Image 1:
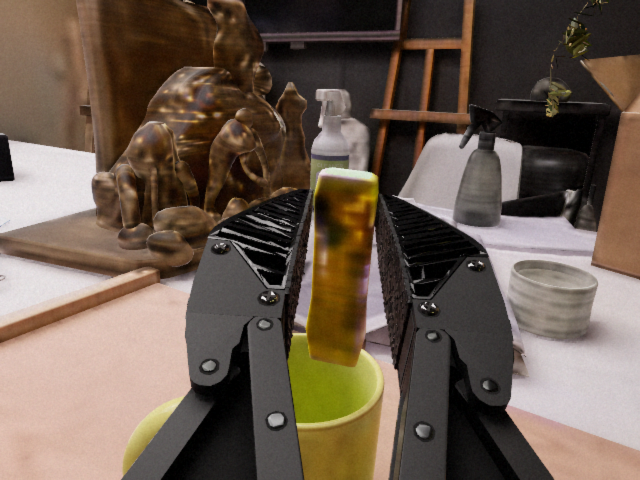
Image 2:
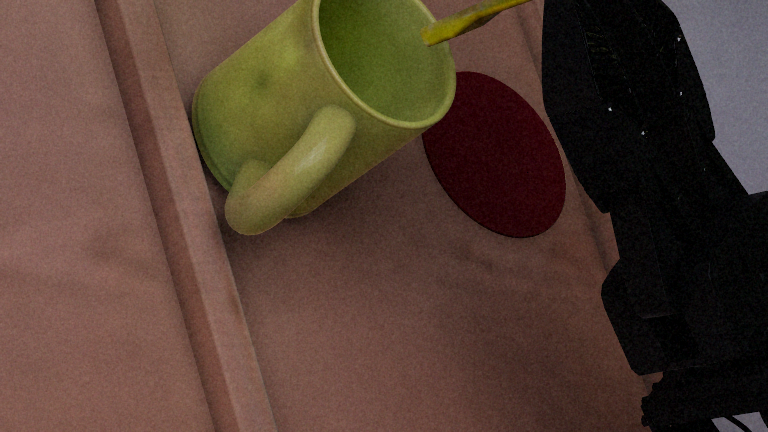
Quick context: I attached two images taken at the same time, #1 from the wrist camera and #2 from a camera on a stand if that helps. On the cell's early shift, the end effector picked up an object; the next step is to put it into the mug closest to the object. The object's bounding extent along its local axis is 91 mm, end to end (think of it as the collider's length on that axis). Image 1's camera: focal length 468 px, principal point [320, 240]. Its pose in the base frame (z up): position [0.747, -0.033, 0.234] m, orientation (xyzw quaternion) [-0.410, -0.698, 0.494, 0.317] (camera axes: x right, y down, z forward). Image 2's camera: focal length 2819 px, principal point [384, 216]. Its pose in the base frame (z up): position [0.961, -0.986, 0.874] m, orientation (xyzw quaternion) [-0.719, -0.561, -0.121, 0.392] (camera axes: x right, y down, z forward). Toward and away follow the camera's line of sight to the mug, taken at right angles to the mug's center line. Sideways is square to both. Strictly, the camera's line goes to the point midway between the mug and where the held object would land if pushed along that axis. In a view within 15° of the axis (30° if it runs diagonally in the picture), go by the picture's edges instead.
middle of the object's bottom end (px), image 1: [333, 358]
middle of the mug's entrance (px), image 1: [304, 371]
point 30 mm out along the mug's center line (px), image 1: [305, 317]
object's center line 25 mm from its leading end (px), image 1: [336, 316]
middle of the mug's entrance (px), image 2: [387, 46]
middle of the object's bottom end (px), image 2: [434, 33]
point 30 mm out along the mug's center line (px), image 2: [430, 12]
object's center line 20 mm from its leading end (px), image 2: [469, 19]
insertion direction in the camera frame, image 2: [-0.61, 0.43, 0.66]
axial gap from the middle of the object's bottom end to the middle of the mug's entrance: 13.7 mm
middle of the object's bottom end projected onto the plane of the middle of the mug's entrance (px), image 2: [414, 48]
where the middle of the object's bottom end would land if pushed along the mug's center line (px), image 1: [332, 383]

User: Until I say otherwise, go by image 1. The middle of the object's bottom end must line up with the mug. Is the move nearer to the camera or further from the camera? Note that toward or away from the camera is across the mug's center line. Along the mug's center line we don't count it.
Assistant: further

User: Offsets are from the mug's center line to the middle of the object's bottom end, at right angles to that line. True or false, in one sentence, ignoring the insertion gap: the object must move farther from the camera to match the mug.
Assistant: True, it must move farther from the camera.

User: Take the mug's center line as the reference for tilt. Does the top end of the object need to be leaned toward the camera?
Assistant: No

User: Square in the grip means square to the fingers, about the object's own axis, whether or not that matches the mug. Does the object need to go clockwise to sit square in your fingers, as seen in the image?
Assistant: No

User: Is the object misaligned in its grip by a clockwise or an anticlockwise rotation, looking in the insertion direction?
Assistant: Clockwise

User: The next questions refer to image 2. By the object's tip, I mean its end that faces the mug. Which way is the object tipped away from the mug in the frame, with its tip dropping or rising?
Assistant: rising
